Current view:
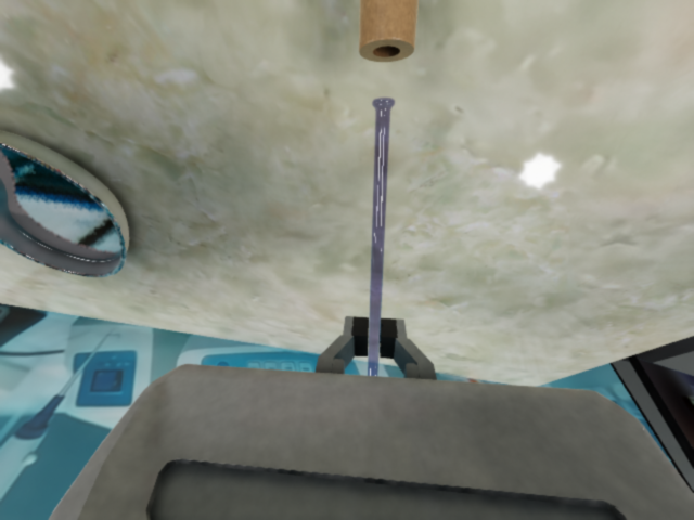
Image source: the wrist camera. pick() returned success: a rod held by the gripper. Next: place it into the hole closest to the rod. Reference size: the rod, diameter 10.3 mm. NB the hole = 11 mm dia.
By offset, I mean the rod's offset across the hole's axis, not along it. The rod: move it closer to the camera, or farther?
Closer
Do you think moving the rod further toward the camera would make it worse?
No
